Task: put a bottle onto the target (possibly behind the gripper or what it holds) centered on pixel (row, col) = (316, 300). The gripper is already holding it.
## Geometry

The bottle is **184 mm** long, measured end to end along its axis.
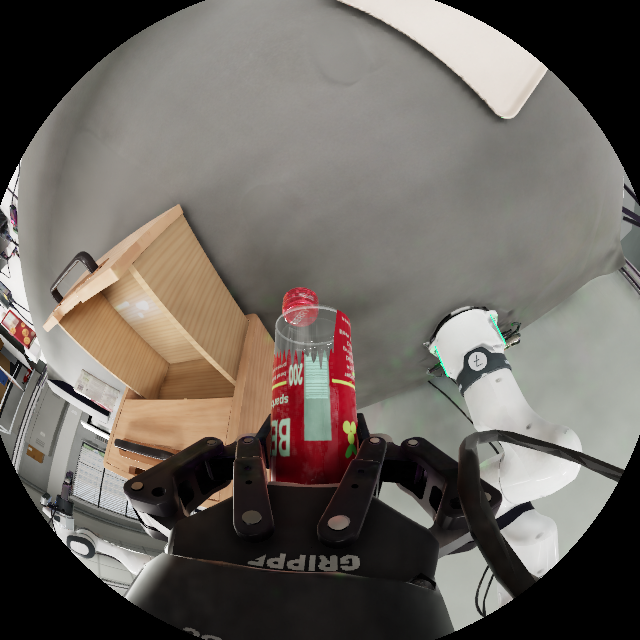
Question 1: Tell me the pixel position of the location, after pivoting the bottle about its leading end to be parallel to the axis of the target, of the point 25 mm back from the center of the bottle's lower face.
(312, 350)
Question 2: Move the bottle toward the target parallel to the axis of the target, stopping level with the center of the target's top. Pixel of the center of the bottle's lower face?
(312, 316)
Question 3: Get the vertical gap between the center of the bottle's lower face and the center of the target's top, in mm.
6.5
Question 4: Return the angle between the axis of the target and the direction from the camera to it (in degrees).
45
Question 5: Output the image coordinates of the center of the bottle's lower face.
(312, 322)
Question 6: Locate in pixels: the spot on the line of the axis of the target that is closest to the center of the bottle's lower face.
(299, 322)
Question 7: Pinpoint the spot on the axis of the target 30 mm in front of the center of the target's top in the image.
(298, 348)
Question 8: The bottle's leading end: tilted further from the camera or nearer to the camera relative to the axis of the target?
nearer
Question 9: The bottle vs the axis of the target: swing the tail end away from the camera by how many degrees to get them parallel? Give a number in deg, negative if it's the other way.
-11
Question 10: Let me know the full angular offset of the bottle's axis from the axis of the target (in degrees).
11
